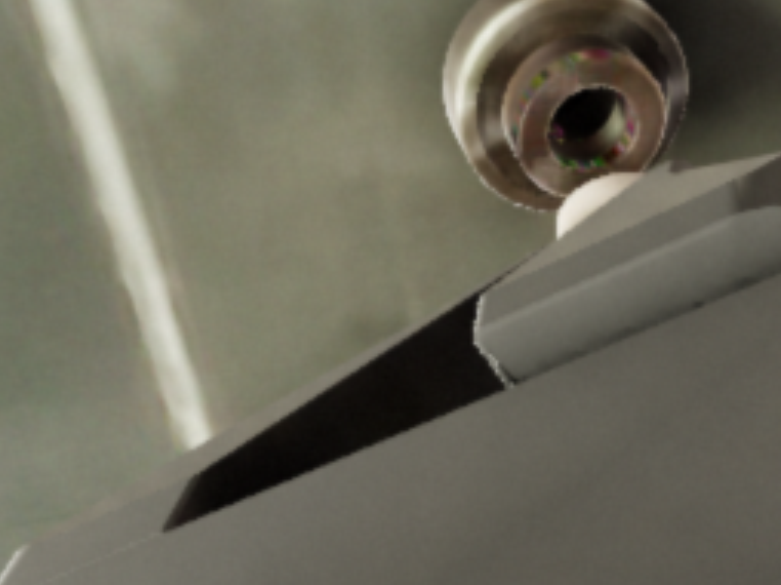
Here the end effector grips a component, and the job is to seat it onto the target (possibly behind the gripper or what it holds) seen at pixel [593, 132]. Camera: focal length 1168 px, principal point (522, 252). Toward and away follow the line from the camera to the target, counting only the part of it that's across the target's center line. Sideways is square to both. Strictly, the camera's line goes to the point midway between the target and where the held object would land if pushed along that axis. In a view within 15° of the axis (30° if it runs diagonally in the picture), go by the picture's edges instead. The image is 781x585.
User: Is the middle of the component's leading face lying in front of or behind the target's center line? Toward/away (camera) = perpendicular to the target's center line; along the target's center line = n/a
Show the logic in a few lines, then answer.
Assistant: Leading end at (622, 215), target at (593, 132)
Gap along the axis ≈ 5.2 mm
Pushed straight on, it lands at (608, 195)
Its miss has a component of 60.3 px away from the viewer
Scale that way ≈ 6.84 px/mm
Offset = 60.3 / 6.84 = 8.8 mm
So: behind

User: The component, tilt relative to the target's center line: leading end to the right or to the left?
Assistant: right

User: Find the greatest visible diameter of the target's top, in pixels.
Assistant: 160 px

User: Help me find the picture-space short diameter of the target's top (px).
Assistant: 133 px

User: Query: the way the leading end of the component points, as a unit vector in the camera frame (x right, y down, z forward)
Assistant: [-0.07, -0.73, 0.68]

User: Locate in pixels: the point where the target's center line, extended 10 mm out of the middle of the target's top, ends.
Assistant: (621, 171)

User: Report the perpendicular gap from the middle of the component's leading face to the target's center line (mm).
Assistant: 9.3 mm
